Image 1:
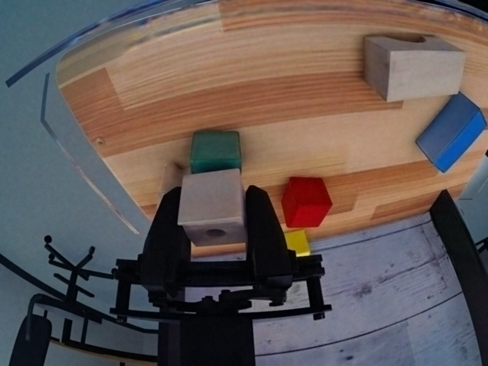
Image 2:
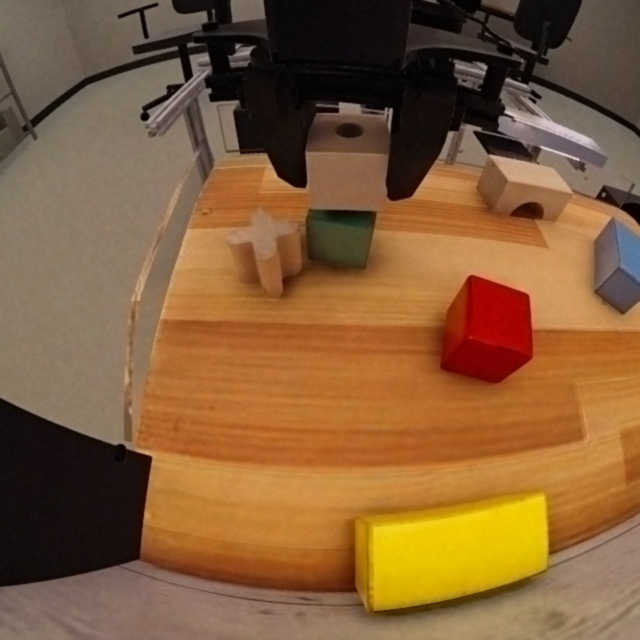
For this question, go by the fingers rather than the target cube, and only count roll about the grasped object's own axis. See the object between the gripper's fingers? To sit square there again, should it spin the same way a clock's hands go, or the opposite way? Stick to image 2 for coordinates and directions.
It should spin the same way as a clock's hands, by 9°.
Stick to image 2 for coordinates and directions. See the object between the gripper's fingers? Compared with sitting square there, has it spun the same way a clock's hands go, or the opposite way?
It has spun the opposite way to a clock's hands, by 9°.
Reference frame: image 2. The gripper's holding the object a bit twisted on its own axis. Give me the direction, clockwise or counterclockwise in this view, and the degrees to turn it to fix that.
Clockwise, 9°
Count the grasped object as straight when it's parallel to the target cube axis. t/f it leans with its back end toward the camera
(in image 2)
true
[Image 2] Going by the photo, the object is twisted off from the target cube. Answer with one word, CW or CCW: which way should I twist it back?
CW
